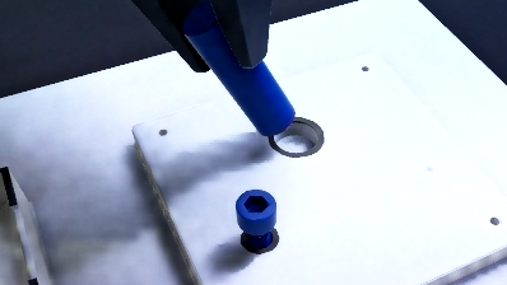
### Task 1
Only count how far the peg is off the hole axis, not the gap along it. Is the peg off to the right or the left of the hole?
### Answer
It's off to the left.
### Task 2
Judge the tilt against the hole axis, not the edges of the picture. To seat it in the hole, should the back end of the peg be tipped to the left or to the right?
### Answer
right
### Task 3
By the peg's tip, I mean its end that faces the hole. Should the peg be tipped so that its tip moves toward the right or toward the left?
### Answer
Its tip should move toward the left.
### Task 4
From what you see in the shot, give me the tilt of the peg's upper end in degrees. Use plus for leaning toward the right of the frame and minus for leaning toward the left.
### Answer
-26°
